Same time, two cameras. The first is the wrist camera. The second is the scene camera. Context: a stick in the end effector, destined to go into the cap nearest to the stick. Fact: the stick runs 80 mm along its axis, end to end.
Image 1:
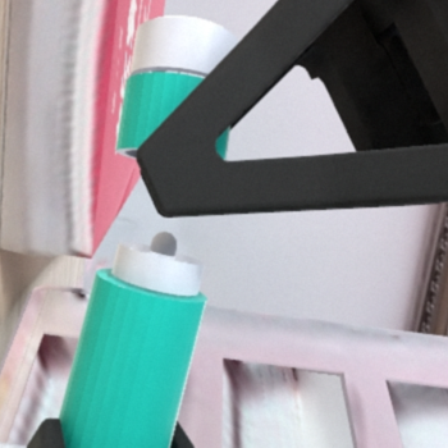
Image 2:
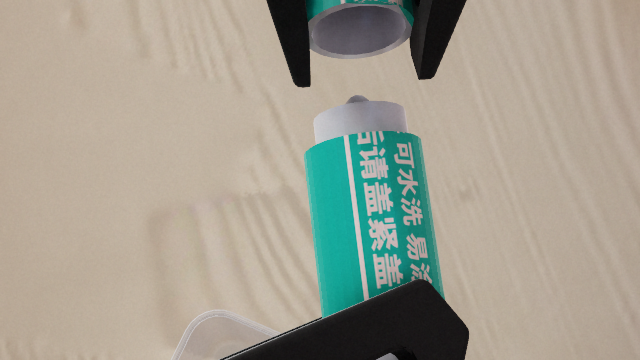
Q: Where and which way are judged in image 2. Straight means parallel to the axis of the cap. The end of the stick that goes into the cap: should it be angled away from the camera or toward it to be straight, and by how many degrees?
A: Away from the camera, 6°

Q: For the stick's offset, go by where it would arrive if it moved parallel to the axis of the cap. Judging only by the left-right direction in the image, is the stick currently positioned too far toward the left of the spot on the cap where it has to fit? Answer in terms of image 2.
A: Yes

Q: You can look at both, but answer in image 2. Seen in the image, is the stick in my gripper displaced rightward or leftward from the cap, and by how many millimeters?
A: Leftward, 2.1 mm

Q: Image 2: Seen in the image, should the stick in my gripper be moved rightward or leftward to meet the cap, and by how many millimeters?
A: Rightward, 2.1 mm

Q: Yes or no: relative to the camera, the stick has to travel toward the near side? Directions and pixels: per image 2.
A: No

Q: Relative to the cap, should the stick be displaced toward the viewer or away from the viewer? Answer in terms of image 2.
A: Away from the viewer
